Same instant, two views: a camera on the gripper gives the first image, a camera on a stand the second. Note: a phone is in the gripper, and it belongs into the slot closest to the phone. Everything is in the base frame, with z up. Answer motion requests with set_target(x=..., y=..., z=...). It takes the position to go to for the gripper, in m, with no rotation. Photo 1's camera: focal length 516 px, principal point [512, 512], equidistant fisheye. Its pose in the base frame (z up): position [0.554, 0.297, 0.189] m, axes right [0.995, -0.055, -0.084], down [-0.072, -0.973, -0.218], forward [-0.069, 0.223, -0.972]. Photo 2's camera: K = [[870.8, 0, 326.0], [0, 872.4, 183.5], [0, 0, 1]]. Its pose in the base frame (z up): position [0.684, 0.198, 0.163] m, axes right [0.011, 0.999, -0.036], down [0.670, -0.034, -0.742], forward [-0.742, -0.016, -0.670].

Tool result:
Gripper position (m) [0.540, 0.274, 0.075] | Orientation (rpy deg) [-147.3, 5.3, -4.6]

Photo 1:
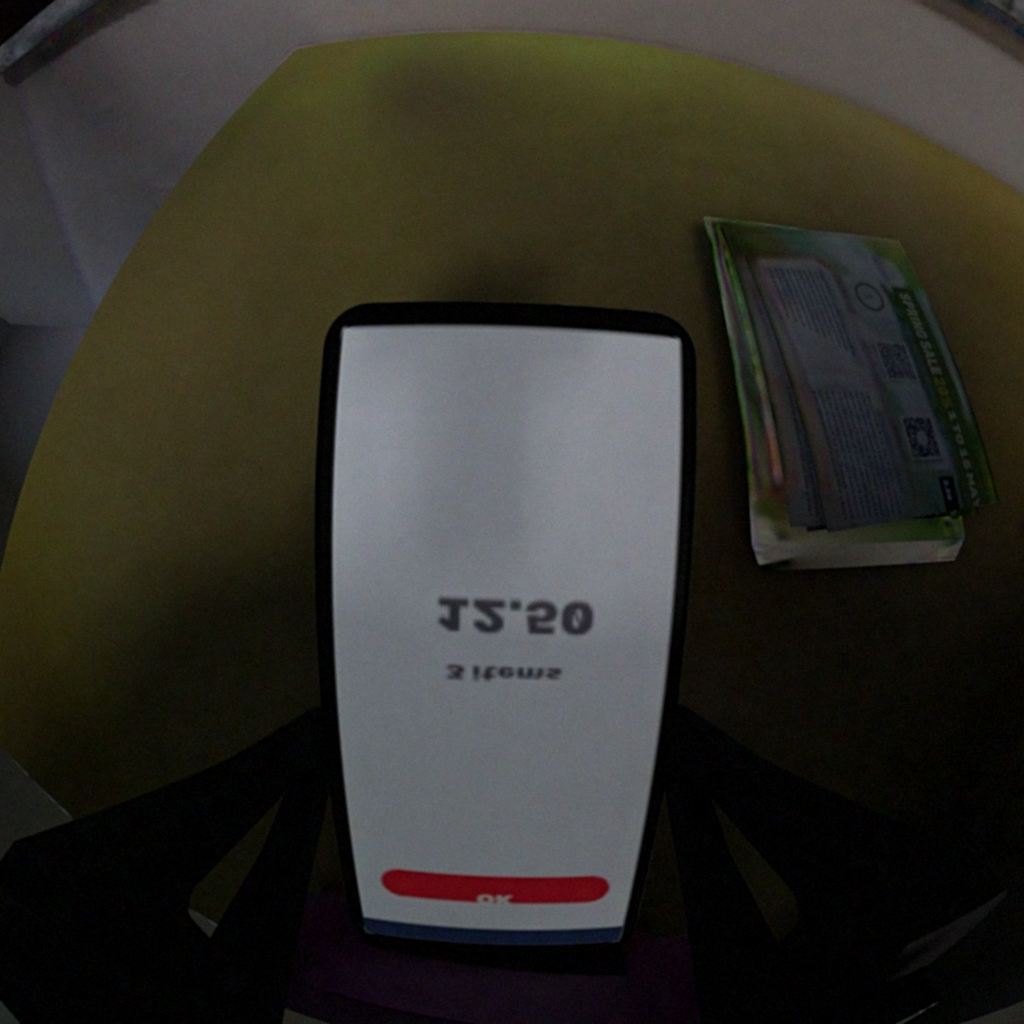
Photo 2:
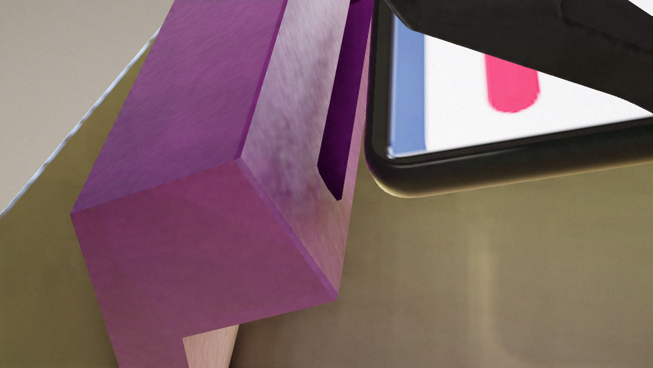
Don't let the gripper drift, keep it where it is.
set_target(x=0.540, y=0.274, z=0.075)
